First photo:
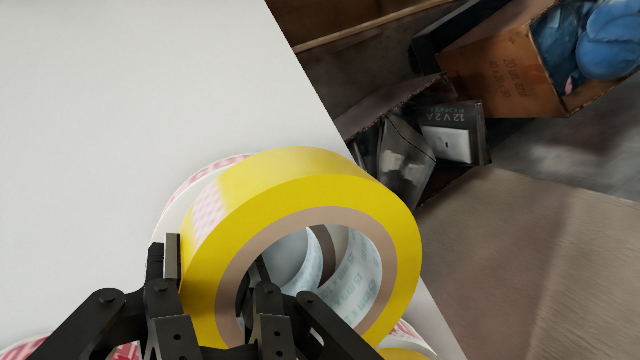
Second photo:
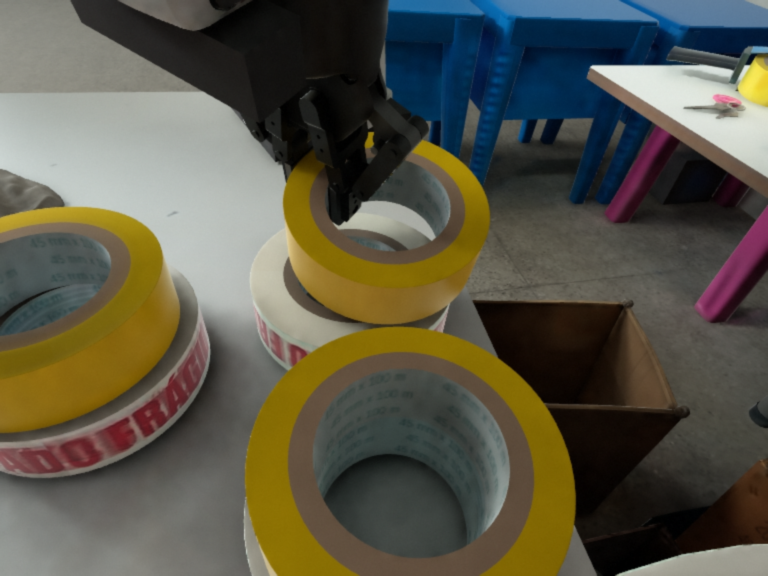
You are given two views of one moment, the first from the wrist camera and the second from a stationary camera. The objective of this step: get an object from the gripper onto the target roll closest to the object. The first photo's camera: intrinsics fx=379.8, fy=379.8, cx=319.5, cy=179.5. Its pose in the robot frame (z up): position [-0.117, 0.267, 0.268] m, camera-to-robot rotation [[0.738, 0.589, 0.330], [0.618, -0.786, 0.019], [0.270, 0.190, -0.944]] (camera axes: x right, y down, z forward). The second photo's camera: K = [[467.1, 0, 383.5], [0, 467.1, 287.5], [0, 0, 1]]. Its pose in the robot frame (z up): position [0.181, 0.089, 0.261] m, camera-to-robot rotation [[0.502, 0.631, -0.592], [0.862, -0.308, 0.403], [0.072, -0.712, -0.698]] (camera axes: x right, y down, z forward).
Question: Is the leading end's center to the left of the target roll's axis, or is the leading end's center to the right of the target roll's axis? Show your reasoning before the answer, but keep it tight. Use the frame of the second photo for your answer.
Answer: Leading end at (381, 242), target roll at (353, 270)
Gap along the axis ≈ 16.0 mm
Pushed straight on, it lands at (380, 260)
Its miss has a component of 26.4 px to the right
Scale that way ≈ 1.42 px/mm
Offset = 26.4 / 1.42 = 18.6 mm
Answer: Right
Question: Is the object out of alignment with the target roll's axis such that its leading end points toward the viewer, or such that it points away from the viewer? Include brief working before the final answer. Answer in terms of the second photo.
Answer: If it were straight, the object would be seen about 51° from end-on
It's seen about 39° from end-on
Its tail end leans 51 - 39 = 12° toward the viewer, so its leading end points away from the viewer
Answer: Away
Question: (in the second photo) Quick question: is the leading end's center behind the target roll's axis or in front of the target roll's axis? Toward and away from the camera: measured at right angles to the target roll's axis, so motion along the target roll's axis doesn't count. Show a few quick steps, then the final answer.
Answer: The second photo: leading end at (381, 242), target roll at (353, 270)
The first photo: leading end at (289, 249), target roll at (264, 269)
Let g be the gap along the axis, d the offset away from the second photo's camera, and s the offset to the right in the second photo
s ≈ 18.6 mm
In the second photo it looks 20.3 mm out along the axis: 0.74 g + 0.67 d - 0.03 s = 20.3
In the first photo it looks -6.4 mm out along the axis: 0.43 g - 0.9 d - 0.07 s = -6.4
Solving: g = 16.1 mm, d = 13.4 mm
Answer: Behind
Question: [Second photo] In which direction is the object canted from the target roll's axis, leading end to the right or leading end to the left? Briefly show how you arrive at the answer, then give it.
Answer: Leading end at (381, 242)
30 mm back along its center line: (386, 213)
If it were straight, that would be at (385, 206)
The difference has a component of 1.5 px to the right
At about 1.55 px/mm, that's 1.5 / 1.55 = 1.0 mm
Its tail end leans asin(1.0 / 30) = 2° that way, so its leading end points to the left
Answer: Left
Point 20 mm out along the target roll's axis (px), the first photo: (268, 283)
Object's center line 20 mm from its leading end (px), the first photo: (299, 268)
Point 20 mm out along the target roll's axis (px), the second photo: (354, 248)
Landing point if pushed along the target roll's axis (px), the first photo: (284, 239)
